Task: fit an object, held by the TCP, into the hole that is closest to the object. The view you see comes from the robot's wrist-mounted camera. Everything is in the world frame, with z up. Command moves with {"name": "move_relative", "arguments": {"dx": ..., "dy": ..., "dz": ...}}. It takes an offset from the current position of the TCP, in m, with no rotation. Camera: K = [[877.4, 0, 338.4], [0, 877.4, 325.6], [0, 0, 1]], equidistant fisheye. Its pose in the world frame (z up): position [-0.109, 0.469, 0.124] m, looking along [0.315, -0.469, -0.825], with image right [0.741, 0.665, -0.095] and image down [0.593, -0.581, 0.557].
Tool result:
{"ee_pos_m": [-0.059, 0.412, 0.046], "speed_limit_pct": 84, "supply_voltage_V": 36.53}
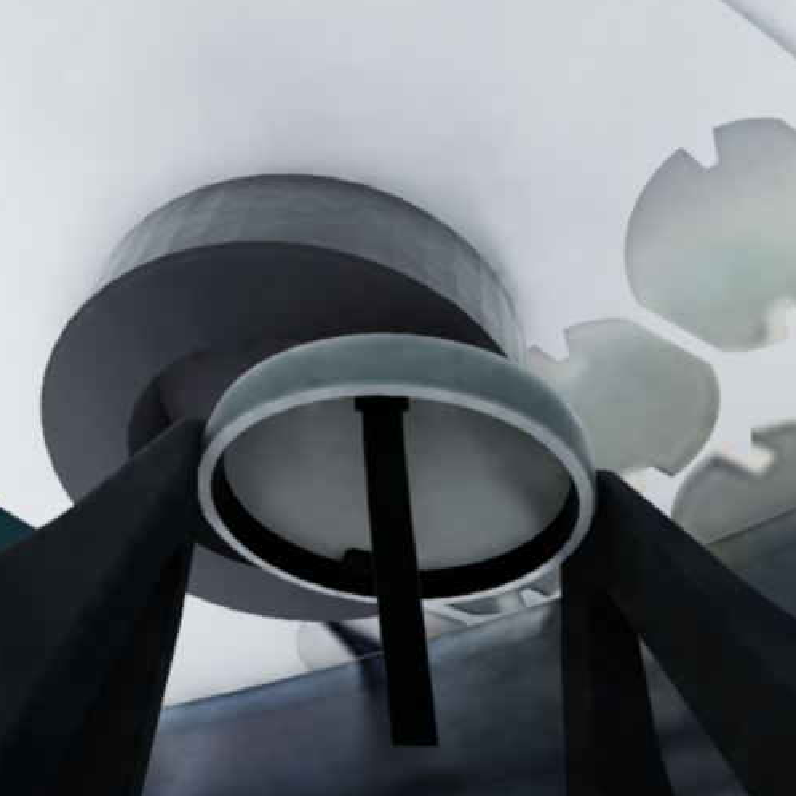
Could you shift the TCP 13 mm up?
{"name": "move_relative", "arguments": {"dx": 0.000, "dy": 0.000, "dz": 0.013}}

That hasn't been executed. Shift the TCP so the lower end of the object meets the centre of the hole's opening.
{"name": "move_relative", "arguments": {"dx": 0.000, "dy": -0.027, "dz": -0.017}}
